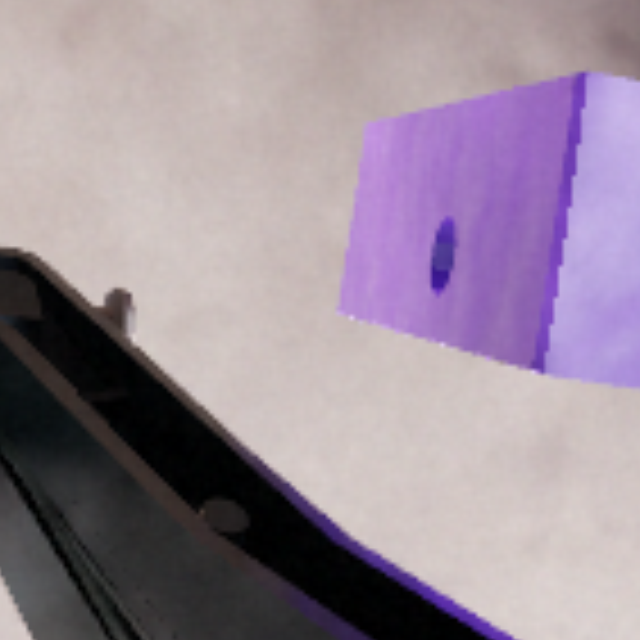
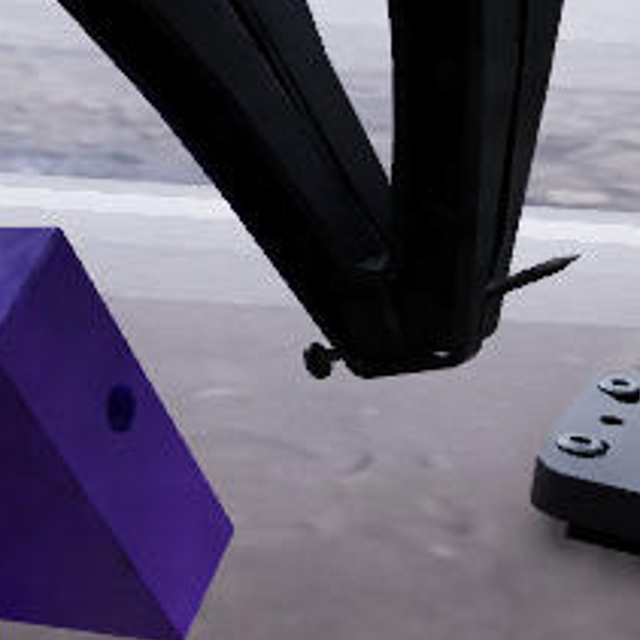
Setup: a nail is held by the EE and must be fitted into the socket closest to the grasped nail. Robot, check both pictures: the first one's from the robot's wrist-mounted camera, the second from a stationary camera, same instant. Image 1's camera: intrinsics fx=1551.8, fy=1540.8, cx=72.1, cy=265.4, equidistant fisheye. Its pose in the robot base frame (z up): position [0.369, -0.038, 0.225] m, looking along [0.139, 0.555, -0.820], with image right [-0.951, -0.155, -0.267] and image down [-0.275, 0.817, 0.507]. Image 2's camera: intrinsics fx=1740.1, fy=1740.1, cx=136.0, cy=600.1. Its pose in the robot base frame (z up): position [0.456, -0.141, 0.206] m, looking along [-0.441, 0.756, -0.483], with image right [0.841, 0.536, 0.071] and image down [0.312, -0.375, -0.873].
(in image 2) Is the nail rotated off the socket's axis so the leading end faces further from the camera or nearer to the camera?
Further
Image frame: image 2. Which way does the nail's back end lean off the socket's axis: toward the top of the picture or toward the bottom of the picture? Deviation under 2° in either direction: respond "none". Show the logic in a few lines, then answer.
Leading end at [315, 361]
30 mm back along its center line: [547, 268]
If it were straight, that would be at [580, 370]
The difference has a component of 98.9 px toward the top of the picture
At about 10.2 px/mm, that's 98.9 / 10.2 = 9.7 mm
Its back end leans asin(9.7 / 30) = 19° that way, so its leading end points toward the bottom of the picture
Answer: Up
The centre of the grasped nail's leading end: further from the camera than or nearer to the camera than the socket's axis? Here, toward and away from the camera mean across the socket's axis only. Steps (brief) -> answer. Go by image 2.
Image 2: leading end at [315, 361], socket at [121, 408]
Image 1: leading end at [122, 317], socket at [442, 255]
Let g be the gap along the axis, d the offset away from image 2's camera, and s the offset downward in image 2
s ≈ -6.1 mm
In image 2 it looks 21.1 mm out along the axis: 0.83 g + 0.56 d + 0.01 s = 21.1
In image 1 it looks 7.8 mm across the axis (down is positive): 0.66 d - 0.75 s = 7.8
Solving: g = 22.2 mm, d = 4.9 mm
Answer: Further
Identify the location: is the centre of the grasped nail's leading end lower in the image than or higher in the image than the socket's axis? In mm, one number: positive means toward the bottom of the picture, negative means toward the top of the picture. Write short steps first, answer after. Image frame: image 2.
Leading end at [315, 361], socket at [121, 408]
Gap along the axis ≈ 22.2 mm
Pushed straight in, it lands at [146, 356]
Its miss has a component of 52.6 px toward the top of the picture
Scale that way ≈ 8.69 px/mm
Offset = 52.6 / 8.69 = 6.1 mm
Answer: -6.1
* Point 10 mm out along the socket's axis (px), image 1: [309, 234]
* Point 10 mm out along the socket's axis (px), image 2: [195, 411]
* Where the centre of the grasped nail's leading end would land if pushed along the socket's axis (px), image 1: [426, 362]
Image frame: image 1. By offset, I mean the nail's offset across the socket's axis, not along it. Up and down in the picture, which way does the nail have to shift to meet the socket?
Up
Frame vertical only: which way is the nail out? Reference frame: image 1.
Toward the bottom
